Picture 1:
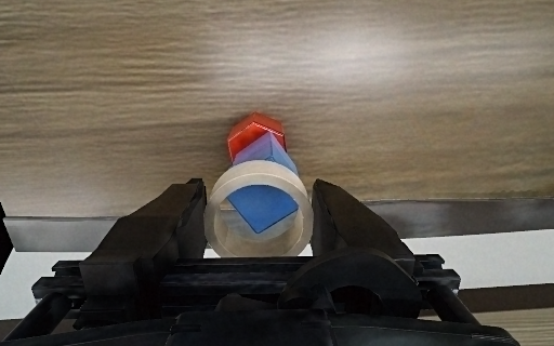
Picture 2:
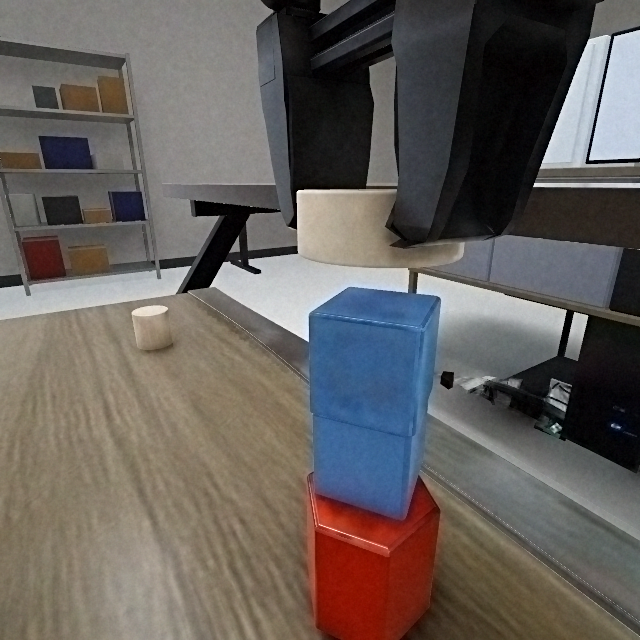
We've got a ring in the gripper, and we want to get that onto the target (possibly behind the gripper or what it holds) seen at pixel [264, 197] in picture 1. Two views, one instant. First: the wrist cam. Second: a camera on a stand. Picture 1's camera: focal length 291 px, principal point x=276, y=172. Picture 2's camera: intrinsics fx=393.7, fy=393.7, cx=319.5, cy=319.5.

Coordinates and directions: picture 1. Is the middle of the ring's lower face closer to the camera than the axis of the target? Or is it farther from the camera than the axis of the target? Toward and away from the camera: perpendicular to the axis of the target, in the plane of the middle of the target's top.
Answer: closer
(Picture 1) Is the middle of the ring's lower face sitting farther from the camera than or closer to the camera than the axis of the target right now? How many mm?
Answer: 2.6 mm closer
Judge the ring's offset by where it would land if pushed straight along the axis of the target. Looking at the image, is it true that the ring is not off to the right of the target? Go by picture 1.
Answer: Yes
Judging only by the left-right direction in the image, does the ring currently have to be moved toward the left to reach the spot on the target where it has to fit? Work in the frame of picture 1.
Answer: No
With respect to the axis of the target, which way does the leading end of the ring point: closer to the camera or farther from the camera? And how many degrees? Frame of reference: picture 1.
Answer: 1° closer
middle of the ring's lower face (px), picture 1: x=259, y=206
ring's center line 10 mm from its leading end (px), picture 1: x=259, y=218
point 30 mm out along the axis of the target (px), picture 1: x=263, y=232
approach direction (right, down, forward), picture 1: [-0.04, -0.34, 0.94]
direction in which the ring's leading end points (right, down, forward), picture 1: [-0.05, -0.35, 0.93]
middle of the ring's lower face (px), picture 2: x=378, y=253
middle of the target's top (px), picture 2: x=379, y=303
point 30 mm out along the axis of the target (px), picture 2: x=384, y=187
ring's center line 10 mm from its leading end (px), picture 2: x=379, y=212
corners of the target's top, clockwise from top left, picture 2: x=306, y=312, x=347, y=285, x=443, y=295, x=424, y=328
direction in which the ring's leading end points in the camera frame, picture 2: [0.00, 0.95, 0.32]
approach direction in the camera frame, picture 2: [0.01, 0.94, 0.33]
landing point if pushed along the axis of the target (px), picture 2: x=375, y=306
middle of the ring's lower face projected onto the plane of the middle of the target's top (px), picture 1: x=260, y=192
